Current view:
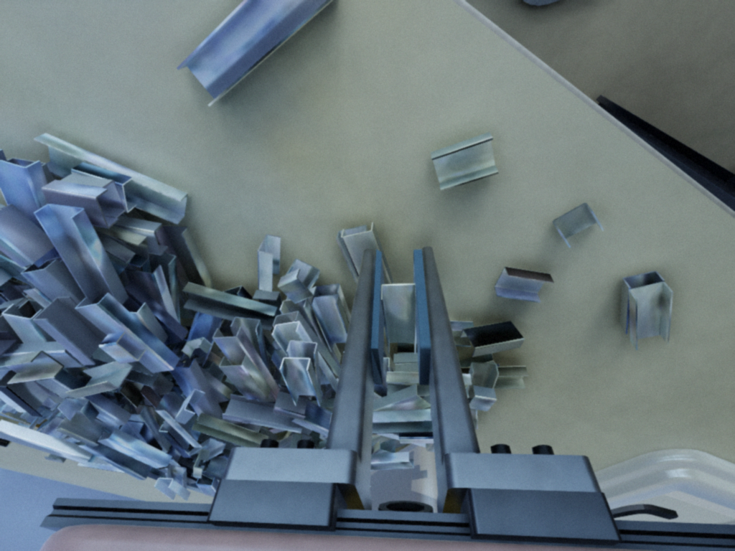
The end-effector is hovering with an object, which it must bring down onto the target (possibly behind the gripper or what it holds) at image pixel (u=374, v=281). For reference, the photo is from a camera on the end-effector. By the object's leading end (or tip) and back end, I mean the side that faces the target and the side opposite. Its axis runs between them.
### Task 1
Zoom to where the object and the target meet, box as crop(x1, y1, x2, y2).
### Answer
crop(280, 160, 530, 410)
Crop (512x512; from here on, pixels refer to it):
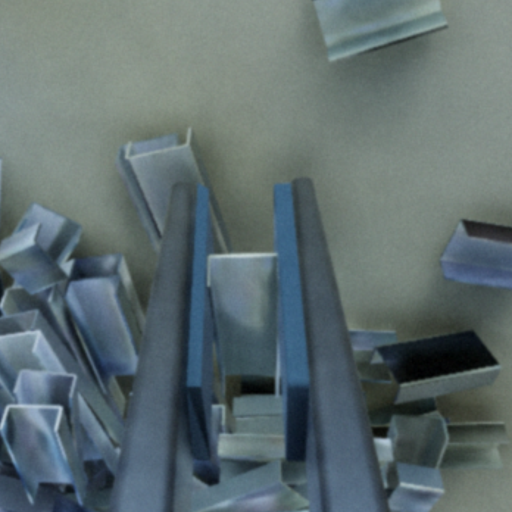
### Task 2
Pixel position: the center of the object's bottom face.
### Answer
(246, 321)
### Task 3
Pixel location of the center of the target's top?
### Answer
(194, 249)
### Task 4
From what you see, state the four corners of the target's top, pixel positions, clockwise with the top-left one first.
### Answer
(123, 159), (189, 144), (253, 324), (197, 332)
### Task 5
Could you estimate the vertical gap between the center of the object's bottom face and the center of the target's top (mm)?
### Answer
11.0
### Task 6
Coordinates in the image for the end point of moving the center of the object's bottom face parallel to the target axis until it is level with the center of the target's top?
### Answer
(247, 282)
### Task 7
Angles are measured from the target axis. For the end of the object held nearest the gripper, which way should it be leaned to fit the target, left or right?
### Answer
left
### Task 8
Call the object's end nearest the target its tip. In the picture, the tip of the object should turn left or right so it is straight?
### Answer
right
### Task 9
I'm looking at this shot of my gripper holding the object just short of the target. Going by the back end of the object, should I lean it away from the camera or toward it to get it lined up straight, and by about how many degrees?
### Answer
Toward the camera, 15°
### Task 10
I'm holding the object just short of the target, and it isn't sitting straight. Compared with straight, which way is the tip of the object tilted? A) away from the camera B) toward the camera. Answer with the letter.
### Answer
B
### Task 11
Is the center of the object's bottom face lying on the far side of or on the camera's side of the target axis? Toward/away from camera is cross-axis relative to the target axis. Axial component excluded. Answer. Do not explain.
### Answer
Far side
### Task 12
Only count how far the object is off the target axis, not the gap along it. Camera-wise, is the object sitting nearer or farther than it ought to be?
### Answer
farther
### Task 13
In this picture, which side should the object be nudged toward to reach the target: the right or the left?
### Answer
It should be nudged toward the left.
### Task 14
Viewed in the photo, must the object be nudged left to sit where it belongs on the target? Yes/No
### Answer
Yes
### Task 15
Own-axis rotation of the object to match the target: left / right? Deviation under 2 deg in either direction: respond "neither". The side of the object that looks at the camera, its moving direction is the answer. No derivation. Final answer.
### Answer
Left
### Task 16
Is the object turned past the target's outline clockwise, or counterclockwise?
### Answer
clockwise
